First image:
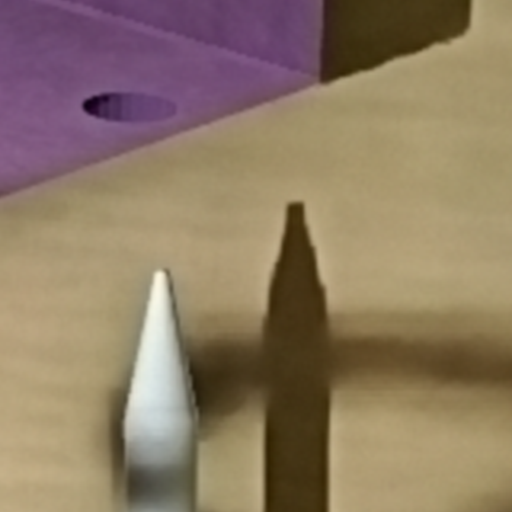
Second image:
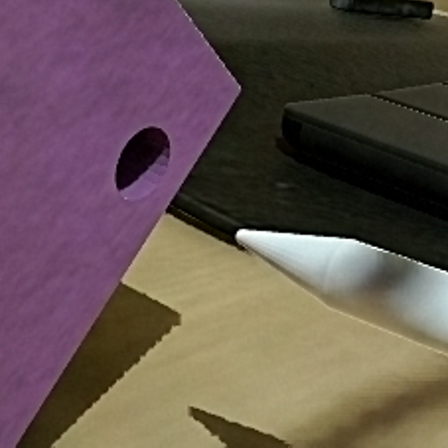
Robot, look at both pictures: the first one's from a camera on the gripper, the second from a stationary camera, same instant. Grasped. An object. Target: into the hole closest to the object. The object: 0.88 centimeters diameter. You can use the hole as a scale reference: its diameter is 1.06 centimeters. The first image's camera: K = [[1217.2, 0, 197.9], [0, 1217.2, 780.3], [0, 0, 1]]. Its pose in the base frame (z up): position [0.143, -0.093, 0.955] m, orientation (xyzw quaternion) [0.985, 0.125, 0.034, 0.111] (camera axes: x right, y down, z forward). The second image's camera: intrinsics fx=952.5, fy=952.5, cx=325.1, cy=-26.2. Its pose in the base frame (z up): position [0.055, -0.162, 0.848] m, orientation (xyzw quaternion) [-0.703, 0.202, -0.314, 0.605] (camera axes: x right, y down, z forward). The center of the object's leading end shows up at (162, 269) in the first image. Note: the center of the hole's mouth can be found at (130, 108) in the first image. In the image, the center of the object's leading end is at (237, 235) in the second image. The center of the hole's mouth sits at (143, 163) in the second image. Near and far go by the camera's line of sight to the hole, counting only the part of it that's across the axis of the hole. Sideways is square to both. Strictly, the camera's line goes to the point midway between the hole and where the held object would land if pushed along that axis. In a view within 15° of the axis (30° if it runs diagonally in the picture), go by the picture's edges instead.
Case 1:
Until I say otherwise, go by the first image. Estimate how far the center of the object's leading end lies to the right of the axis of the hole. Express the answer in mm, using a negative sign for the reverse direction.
+3.8
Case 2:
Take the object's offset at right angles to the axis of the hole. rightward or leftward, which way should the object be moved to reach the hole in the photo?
leftward
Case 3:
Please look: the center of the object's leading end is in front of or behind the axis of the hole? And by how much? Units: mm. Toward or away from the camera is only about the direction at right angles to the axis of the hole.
5.4 mm behind
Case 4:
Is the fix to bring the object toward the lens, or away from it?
Toward the lens, 5.4 mm.
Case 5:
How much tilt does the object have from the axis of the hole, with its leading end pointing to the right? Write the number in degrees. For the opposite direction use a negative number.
0
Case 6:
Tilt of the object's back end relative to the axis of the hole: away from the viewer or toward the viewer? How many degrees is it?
4° toward
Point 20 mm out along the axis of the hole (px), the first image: (129, 300)
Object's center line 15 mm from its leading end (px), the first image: (161, 401)
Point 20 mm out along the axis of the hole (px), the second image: (253, 211)
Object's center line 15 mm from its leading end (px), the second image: (330, 269)
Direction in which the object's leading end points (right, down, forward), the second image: [-0.83, -0.14, 0.54]
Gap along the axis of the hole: 15.6 mm
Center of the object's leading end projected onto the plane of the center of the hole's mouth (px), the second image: (154, 197)
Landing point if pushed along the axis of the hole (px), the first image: (163, 124)
